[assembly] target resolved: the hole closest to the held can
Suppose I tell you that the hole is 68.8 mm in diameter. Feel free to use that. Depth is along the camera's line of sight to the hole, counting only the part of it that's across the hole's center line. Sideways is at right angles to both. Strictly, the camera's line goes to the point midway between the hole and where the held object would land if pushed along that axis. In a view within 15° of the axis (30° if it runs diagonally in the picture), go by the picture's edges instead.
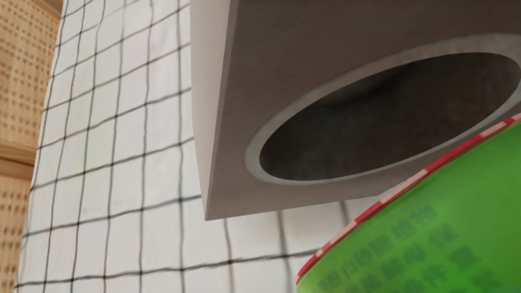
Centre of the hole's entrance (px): (375, 137)
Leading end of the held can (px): (407, 212)
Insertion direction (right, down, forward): [-0.18, -0.90, 0.40]
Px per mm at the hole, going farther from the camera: 1.2
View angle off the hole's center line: 70°
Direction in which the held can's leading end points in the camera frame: [-0.46, -0.72, 0.52]
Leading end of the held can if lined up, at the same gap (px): (405, 214)
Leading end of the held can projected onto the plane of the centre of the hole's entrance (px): (375, 131)
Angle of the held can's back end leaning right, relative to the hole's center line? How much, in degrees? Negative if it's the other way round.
21
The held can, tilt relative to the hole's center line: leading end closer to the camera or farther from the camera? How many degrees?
1° farther
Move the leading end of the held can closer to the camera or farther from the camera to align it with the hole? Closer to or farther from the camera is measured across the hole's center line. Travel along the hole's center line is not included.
Farther
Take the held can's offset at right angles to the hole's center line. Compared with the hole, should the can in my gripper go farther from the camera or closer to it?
It should go farther from the camera.
